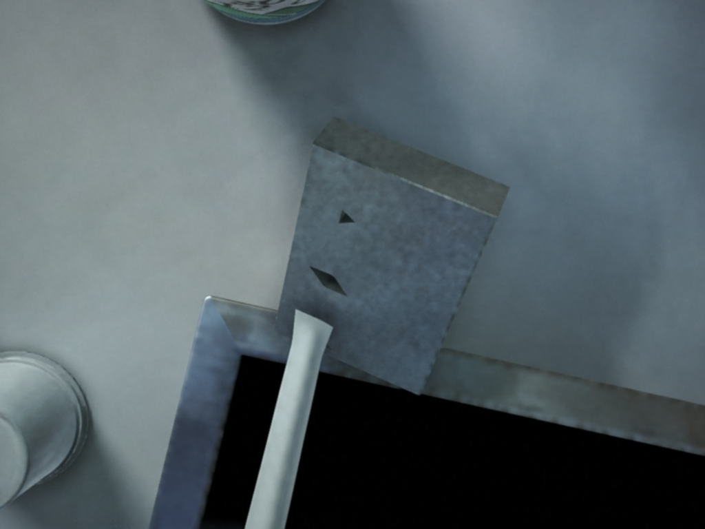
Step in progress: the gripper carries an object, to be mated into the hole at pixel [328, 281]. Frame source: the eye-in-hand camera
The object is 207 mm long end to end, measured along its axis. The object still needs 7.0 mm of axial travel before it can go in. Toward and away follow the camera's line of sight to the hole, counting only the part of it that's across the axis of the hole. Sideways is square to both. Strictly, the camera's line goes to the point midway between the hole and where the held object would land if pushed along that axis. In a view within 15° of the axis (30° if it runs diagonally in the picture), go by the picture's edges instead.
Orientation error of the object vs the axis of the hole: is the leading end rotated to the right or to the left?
Left

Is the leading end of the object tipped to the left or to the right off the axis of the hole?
Left

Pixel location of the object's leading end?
(314, 317)

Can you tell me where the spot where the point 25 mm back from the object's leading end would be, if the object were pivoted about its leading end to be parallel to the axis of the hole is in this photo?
(280, 375)

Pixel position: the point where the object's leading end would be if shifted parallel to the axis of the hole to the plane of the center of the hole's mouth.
(323, 303)

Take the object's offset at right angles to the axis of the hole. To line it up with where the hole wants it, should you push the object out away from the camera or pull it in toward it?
Pull in

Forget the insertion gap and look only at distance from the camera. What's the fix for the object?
Move it toward the camera.

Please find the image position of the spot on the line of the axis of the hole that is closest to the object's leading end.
(319, 295)

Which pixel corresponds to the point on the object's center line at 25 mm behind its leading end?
(299, 385)

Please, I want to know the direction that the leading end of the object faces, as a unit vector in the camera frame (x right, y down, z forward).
[0.14, -0.71, 0.69]
